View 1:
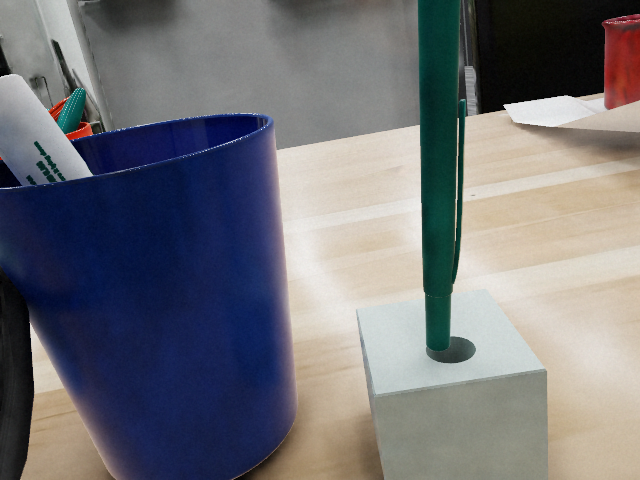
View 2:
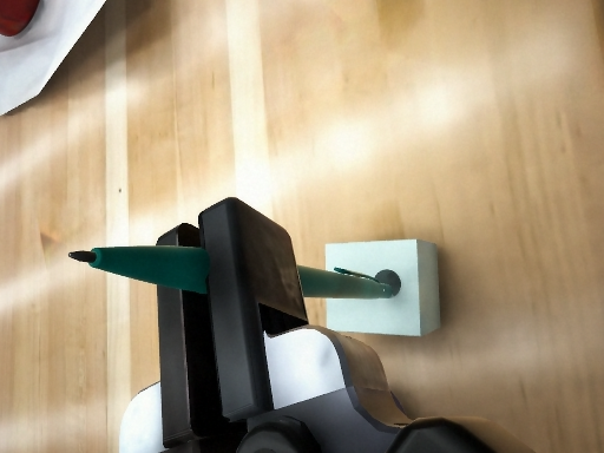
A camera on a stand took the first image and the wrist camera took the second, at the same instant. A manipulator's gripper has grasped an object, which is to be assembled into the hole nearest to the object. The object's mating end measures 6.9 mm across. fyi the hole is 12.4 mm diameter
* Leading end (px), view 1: (437, 345)
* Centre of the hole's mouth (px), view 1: (450, 349)
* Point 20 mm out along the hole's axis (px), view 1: (444, 278)
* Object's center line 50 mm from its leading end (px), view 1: (439, 151)
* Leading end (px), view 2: (386, 291)
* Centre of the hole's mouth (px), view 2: (386, 283)
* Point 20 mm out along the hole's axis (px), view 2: (370, 284)
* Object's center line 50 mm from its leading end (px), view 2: (344, 285)
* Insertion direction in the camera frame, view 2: [0.50, 0.10, 0.86]
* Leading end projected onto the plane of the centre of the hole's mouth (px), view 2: (387, 291)
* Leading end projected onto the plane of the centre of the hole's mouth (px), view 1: (438, 351)

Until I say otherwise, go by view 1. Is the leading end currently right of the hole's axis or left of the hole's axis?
Left

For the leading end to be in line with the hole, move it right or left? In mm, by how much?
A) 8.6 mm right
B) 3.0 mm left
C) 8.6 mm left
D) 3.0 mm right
D

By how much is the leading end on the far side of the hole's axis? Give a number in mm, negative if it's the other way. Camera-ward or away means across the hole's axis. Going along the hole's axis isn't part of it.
-0.8

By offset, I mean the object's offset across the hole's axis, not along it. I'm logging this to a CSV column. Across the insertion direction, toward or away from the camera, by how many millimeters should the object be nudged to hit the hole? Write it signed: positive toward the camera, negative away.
-0.8

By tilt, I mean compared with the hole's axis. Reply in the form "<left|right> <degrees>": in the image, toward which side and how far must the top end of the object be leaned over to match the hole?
left 5

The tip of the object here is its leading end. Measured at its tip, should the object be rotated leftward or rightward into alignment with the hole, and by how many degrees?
Rightward, 5°

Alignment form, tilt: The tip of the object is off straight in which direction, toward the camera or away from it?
The tip is off straight by 3° away from the camera.

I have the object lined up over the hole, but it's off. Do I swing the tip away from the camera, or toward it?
Toward the camera.

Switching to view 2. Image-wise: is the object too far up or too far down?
Too far down

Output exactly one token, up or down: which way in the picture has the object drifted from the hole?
down

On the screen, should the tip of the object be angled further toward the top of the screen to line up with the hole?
Yes

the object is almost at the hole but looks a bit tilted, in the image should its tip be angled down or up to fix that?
its tip should be angled up.
